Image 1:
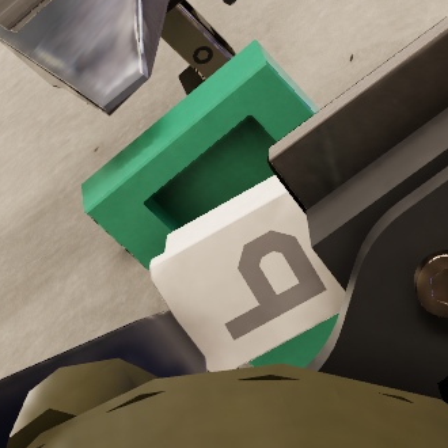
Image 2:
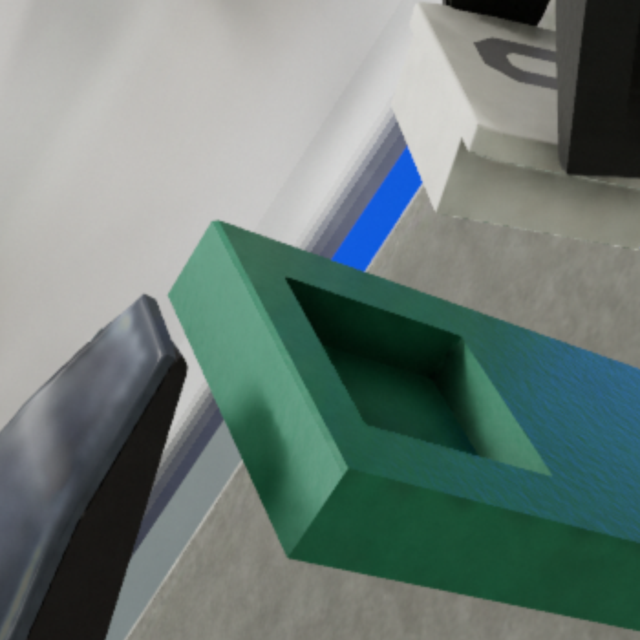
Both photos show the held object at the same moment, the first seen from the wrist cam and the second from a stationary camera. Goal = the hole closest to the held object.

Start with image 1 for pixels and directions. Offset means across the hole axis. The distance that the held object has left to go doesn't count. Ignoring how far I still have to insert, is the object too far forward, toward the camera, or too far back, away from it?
It's too far forward.
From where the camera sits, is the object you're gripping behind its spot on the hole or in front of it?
In front
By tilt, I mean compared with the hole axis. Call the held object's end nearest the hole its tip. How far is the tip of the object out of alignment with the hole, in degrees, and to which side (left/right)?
5 degrees, right
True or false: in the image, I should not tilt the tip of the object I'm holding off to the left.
False
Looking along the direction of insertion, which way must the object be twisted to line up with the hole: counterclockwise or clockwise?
counterclockwise
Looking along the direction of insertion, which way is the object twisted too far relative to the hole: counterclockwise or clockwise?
clockwise
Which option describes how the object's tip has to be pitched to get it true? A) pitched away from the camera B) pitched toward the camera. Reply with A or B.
B
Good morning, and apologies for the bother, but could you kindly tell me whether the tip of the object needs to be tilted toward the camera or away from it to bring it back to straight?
Toward
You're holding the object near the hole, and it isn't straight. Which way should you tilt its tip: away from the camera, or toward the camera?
toward
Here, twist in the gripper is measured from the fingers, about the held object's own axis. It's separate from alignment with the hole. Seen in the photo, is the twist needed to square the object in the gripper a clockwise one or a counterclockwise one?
It's a counterclockwise twist.
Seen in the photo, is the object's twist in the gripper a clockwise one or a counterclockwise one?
It's a clockwise twist.
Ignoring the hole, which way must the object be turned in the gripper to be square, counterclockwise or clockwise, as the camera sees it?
It must be turned counterclockwise in the gripper.
